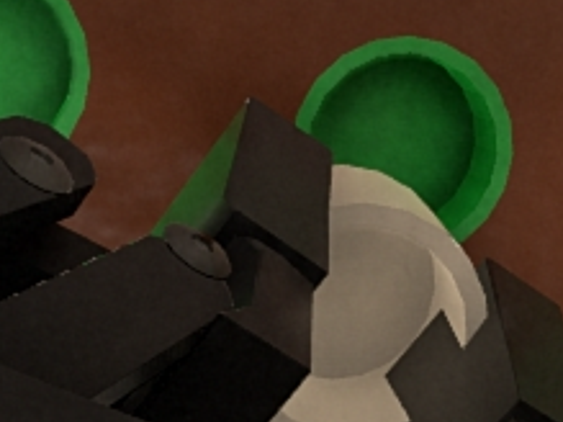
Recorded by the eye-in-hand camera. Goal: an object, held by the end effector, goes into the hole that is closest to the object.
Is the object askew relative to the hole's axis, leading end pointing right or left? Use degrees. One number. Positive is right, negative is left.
3.0
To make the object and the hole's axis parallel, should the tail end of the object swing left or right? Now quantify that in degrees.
right, 3.0°
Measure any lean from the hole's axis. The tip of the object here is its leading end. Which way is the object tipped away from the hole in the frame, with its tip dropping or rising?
rising
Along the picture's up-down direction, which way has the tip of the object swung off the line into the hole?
Upward
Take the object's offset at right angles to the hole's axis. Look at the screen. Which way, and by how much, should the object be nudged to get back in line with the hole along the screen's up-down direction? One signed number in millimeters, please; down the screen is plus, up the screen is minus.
-5.7 mm
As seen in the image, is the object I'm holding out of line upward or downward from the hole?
downward
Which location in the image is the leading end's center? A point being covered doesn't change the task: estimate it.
[333, 278]
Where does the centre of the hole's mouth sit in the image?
[402, 151]
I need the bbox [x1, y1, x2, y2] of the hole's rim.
[306, 52, 497, 247]
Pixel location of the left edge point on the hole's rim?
[306, 153]
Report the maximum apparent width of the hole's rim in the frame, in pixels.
195 px
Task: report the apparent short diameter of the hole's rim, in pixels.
185 px
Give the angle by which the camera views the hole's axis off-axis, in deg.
14.9°
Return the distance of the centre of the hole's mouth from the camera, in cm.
14.5 cm
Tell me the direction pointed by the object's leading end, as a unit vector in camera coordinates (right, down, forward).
[-0.10, -0.29, 0.95]
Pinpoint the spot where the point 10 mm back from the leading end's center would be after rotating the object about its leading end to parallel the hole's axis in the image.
[357, 309]
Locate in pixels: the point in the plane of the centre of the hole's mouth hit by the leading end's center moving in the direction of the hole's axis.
[282, 210]
